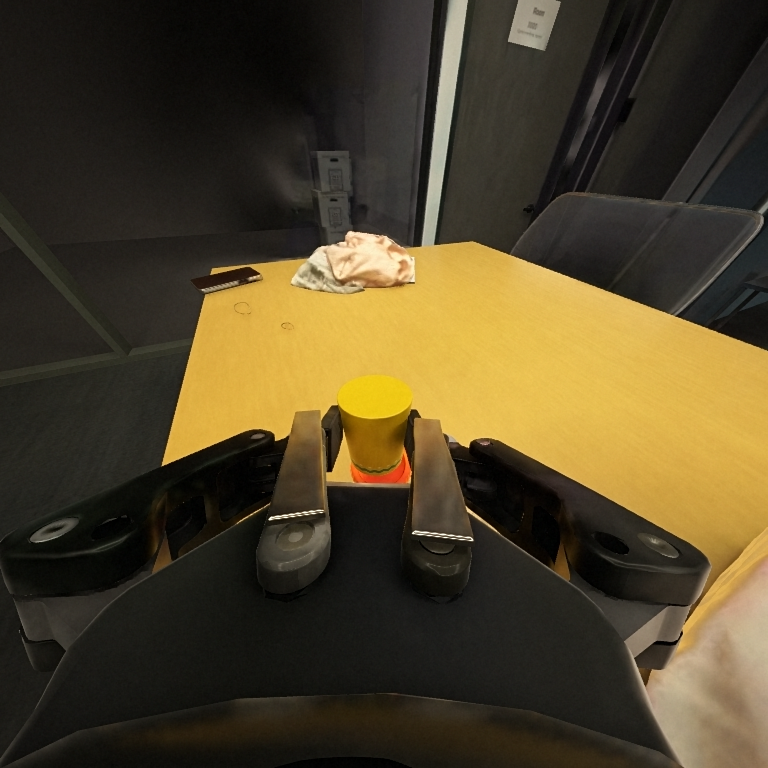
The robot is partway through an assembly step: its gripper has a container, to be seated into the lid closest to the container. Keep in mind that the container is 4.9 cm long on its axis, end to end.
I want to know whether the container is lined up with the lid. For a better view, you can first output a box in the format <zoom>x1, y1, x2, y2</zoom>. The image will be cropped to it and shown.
<zoom>310, 390, 500, 580</zoom>
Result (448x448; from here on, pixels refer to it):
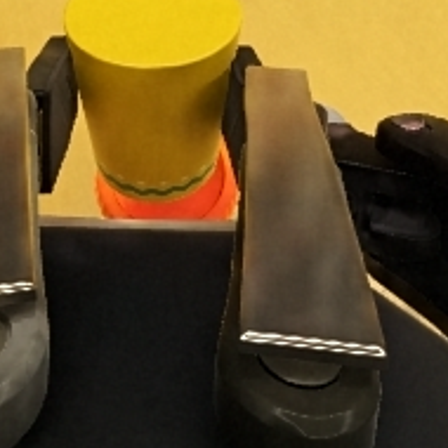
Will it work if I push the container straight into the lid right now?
Not yet. Tilt the container's top 11 degrees closer to the camera, pivoting on its bottom. Shift the container 3.3 mm right and 13.1 mm farther from the camera. Then push it straight in.
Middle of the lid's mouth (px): [167, 169]
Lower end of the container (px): [156, 151]
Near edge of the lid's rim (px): [167, 227]
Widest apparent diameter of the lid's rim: 114 px
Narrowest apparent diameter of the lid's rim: 104 px
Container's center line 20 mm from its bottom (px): [155, 99]
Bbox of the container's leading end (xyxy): [95, 107, 218, 204]
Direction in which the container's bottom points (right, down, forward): [0.00, 0.84, 0.54]
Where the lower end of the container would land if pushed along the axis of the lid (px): [157, 207]
